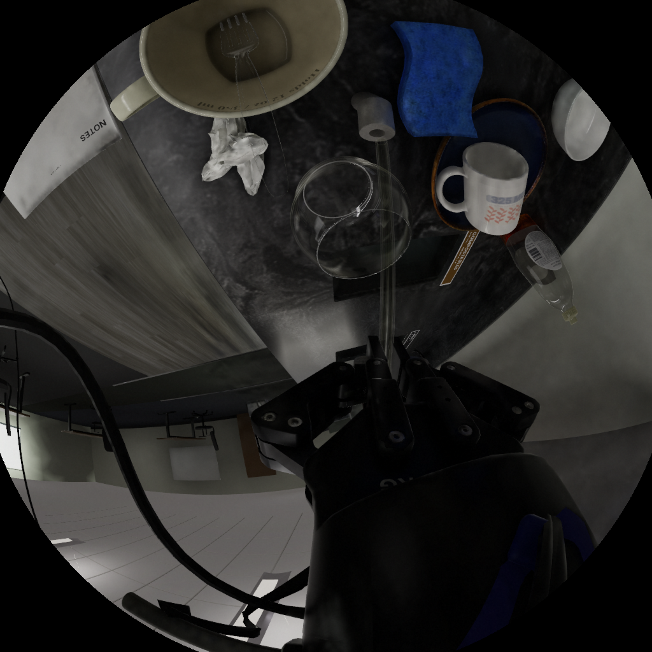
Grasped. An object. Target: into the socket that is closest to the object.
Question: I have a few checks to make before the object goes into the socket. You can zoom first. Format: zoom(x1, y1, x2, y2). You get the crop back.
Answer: zoom(330, 90, 430, 190)
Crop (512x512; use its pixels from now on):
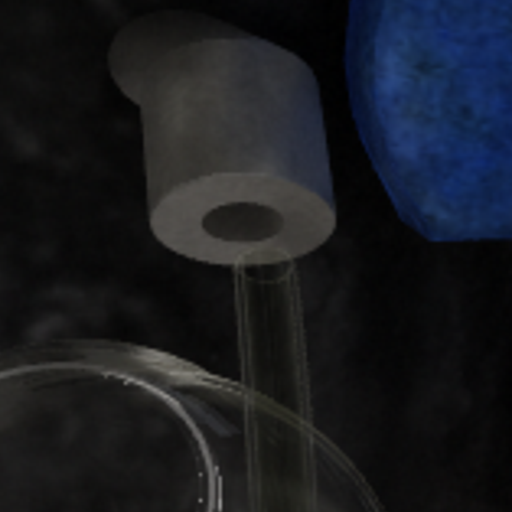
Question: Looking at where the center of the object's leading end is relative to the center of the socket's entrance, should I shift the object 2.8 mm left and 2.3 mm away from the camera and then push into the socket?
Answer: No. Tilt the object's rear end 12° away from the camera, pivoting on its leading end. Then make that move, and slide it straight in.
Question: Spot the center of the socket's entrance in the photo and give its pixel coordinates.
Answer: [243, 223]
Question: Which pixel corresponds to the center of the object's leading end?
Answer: [264, 264]
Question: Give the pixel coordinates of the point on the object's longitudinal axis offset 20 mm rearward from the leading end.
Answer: [272, 353]
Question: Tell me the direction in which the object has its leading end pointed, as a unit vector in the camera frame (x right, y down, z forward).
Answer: [0.03, -1.00, -0.02]
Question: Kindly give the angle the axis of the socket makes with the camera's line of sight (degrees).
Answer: 57
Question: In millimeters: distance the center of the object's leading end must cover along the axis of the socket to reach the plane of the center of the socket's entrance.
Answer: 10.1 mm
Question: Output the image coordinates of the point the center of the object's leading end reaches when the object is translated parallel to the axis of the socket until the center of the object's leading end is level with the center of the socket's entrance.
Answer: [259, 215]
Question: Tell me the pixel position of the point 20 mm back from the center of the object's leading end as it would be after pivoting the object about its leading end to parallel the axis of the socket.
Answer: [273, 366]
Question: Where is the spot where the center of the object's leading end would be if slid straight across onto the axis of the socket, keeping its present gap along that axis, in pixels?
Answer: [247, 271]
